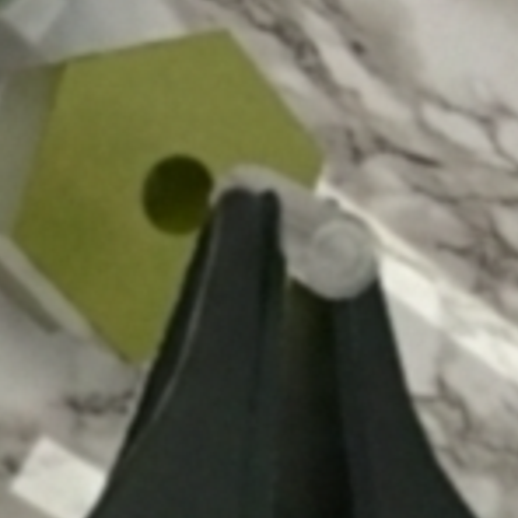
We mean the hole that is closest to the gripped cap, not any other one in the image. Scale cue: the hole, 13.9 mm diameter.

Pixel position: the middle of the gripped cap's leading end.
(247, 201)

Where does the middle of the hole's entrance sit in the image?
(179, 195)

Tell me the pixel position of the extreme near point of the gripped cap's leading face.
(210, 195)

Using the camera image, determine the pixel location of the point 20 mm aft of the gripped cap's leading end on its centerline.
(286, 224)

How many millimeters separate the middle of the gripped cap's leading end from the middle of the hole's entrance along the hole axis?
33 mm

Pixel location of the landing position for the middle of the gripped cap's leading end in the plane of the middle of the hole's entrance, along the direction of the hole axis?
(153, 187)

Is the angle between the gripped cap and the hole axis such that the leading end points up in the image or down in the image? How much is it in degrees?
5.9° up

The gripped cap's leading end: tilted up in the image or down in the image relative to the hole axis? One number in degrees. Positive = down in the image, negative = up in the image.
-5.9

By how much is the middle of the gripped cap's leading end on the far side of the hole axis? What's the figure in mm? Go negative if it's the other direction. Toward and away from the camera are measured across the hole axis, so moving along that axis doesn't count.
-5

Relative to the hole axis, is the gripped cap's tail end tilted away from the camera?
No

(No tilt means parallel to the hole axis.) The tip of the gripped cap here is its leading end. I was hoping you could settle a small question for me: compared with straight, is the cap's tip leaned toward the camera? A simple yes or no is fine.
No
